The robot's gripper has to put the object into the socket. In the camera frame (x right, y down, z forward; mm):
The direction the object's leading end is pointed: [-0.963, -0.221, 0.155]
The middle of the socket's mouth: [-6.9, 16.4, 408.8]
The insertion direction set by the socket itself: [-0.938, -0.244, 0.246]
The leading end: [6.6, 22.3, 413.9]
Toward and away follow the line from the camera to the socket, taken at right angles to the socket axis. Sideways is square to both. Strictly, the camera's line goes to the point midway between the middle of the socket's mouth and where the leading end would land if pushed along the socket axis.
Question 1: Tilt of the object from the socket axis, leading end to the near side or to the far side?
Near side
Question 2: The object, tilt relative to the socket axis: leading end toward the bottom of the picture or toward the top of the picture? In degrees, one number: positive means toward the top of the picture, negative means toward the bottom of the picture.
-2
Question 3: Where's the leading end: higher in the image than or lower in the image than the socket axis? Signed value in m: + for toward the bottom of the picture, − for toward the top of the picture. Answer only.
0.0019
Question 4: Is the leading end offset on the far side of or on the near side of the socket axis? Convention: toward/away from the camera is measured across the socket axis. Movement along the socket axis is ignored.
Far side
